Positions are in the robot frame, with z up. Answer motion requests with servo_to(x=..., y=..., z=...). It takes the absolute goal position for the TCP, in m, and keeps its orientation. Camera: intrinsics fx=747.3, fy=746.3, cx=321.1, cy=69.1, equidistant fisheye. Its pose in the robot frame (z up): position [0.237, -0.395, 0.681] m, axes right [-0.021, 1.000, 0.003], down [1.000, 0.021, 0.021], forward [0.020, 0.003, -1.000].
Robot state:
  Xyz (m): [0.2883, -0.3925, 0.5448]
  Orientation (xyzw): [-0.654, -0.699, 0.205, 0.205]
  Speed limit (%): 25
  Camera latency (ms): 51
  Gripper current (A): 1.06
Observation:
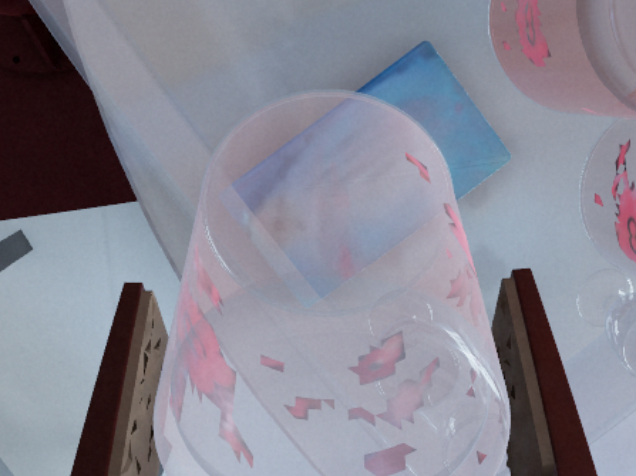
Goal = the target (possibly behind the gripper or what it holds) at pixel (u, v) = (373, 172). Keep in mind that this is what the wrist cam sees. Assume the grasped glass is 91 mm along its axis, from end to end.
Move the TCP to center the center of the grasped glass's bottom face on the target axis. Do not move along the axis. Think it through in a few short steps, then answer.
Now at [0.2883, -0.3925, 0.5448]
Move by [-0.0006, 0.0168, 0.0000]
x: 0.2883 - 0.0006 = 0.2877
y: -0.3925 + 0.0168 = -0.3757
z: 0.5448 + 0.0000 = 0.5448
=> servo_to(x=0.2877, y=-0.3757, z=0.5448)

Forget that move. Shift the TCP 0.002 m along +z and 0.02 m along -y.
servo_to(x=0.2883, y=-0.4125, z=0.5468)
